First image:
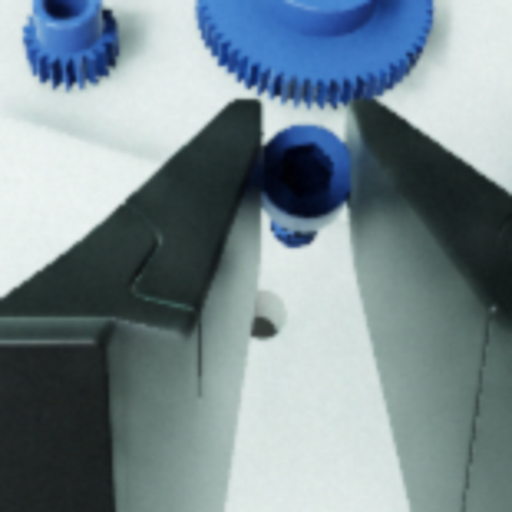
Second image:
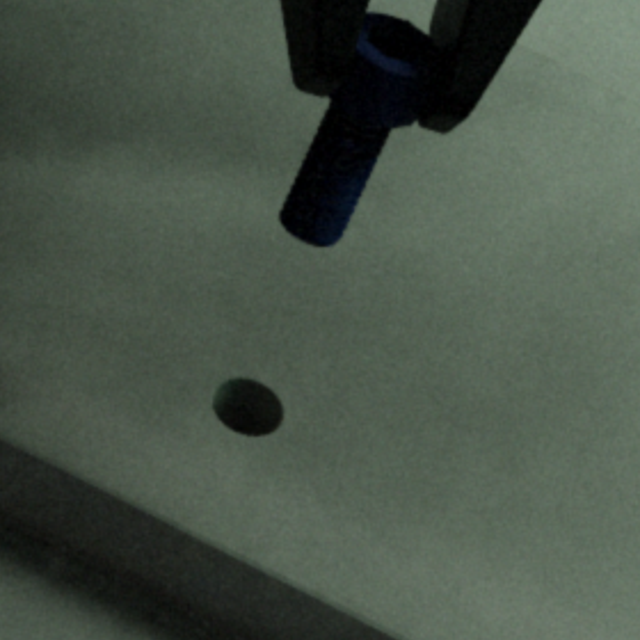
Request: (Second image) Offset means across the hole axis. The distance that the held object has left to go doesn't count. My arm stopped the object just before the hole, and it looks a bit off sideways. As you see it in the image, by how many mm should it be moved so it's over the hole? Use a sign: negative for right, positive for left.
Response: -1.9 mm
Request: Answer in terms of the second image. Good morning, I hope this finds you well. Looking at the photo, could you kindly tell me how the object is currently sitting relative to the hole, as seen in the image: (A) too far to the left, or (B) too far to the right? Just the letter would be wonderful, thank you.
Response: A
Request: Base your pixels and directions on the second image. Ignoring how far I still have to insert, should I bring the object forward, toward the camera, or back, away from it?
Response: I should bring it back.
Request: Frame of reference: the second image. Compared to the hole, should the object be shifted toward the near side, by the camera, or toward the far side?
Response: Toward the far side, 2.0 mm.
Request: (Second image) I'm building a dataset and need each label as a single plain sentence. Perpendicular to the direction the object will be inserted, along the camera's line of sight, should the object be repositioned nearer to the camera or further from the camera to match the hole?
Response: It should be repositioned further from the camera.
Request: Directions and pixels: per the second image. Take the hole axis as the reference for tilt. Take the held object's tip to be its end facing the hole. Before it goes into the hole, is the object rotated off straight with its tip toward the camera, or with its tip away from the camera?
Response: It's rotated with its tip toward the camera.
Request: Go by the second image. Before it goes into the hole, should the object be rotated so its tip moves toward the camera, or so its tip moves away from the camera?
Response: It should be rotated so its tip moves away from the camera.
